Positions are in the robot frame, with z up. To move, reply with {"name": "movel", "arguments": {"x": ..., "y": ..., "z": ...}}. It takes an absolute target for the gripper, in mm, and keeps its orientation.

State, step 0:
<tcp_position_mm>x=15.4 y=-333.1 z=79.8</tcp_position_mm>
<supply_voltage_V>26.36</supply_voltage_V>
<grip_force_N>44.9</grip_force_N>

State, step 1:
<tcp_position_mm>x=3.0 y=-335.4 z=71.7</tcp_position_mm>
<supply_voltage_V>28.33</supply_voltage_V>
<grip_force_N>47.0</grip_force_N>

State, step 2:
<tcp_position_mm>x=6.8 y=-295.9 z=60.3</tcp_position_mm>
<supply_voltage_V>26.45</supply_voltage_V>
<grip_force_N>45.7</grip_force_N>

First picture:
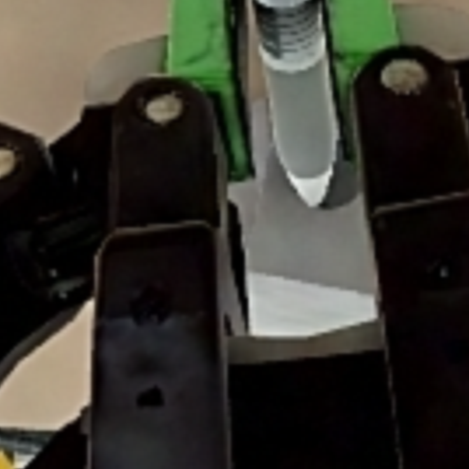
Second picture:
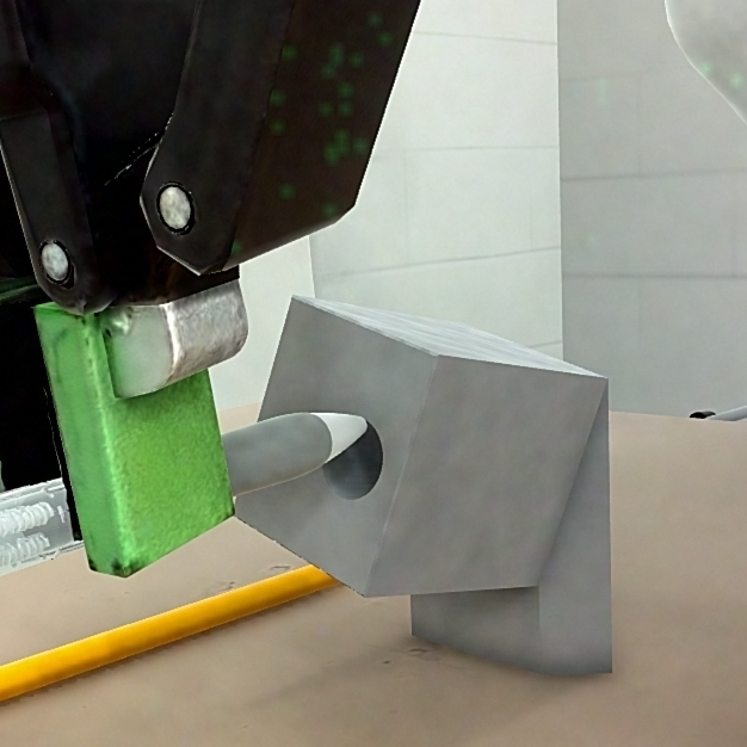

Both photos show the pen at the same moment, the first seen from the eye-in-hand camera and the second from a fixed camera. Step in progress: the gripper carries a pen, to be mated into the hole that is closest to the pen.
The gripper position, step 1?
x=3.0 y=-335.4 z=71.7
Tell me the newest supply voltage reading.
26.45 V
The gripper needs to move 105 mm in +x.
{"name": "movel", "arguments": {"x": 111.8, "y": -295.9, "z": 60.3}}
